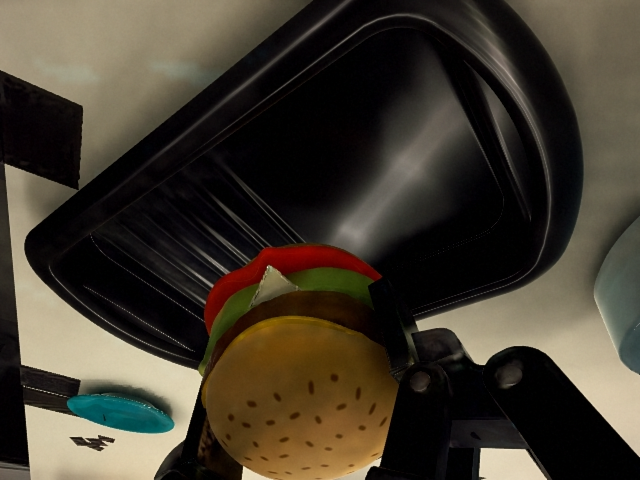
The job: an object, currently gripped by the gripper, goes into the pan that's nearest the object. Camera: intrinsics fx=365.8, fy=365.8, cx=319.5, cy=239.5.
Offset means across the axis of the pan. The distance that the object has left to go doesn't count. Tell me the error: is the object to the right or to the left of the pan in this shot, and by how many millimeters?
To the right, 17.4 millimeters
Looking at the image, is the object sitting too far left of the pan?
No
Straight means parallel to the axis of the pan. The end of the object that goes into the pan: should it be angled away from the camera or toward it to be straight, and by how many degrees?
Toward the camera, 11.2°
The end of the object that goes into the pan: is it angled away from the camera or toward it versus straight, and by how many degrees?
Away from the camera, 11.2°
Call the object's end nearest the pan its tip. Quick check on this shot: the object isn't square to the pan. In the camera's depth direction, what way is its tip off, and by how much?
Away from the camera, 11.2°
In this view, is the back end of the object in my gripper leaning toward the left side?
No
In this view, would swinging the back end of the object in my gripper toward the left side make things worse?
No
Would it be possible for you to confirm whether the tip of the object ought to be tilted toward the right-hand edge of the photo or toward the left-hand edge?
It ought to be tilted toward the right-hand edge.
